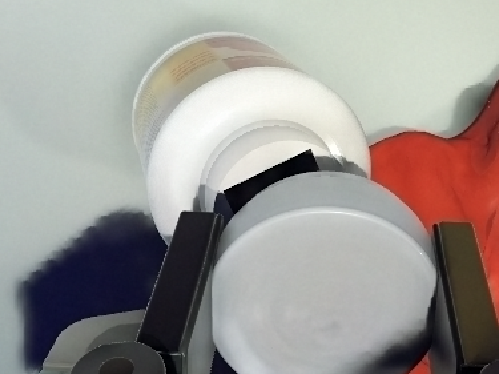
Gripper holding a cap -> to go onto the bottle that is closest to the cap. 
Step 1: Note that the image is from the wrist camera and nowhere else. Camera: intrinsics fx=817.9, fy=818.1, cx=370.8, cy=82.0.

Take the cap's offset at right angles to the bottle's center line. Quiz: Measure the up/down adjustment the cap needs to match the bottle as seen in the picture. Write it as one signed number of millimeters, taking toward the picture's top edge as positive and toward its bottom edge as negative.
-2.4 mm
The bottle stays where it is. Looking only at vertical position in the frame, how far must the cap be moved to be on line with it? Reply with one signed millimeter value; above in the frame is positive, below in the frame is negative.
-2.4 mm
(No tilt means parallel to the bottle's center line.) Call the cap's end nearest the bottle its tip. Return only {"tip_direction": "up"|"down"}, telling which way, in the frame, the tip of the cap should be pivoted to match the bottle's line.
{"tip_direction": "down"}
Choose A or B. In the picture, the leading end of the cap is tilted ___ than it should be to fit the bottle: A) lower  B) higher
B
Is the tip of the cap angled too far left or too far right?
Too far right
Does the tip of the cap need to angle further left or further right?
Further left
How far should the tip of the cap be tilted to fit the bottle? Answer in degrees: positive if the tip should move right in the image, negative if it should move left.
-16°
